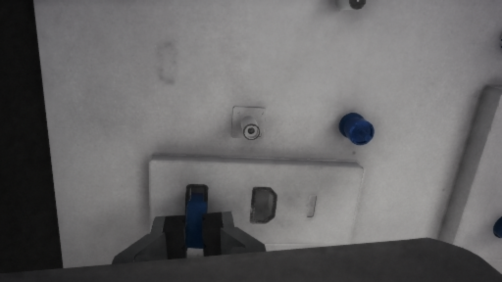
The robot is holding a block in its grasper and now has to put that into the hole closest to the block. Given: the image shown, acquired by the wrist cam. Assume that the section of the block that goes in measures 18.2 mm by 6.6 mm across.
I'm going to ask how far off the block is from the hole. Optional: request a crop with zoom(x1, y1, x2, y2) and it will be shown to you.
zoom(130, 160, 230, 260)
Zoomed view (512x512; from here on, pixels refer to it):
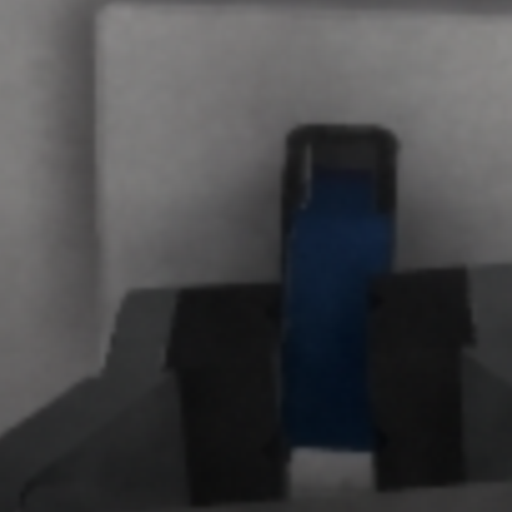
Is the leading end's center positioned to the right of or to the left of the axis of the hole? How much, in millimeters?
0 mm
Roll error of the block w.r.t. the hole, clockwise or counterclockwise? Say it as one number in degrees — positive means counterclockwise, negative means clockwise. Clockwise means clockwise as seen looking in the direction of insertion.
-5
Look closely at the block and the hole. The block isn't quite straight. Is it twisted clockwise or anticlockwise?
clockwise
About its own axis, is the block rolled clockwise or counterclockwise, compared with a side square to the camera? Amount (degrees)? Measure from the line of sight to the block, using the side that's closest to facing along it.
5° clockwise
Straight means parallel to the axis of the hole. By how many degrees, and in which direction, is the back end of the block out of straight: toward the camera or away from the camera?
5°, away from the camera
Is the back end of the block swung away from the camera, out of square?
Yes
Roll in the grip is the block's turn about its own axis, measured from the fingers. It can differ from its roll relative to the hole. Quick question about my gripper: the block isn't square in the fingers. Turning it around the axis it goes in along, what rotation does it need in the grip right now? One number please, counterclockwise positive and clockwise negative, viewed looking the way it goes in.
9°
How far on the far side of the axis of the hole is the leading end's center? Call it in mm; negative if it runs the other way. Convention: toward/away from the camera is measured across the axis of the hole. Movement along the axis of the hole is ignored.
0
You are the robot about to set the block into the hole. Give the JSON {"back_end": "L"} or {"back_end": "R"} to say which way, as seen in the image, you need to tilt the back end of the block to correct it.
{"back_end": "L"}
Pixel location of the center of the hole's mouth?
(338, 225)
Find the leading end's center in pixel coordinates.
(332, 238)
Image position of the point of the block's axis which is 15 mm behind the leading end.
(330, 328)
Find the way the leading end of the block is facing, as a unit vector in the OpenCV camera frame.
[-0.13, -0.42, 0.90]
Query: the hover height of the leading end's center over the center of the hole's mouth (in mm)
2
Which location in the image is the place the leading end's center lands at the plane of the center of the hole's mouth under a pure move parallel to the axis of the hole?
(333, 227)
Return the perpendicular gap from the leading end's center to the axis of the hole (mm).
1
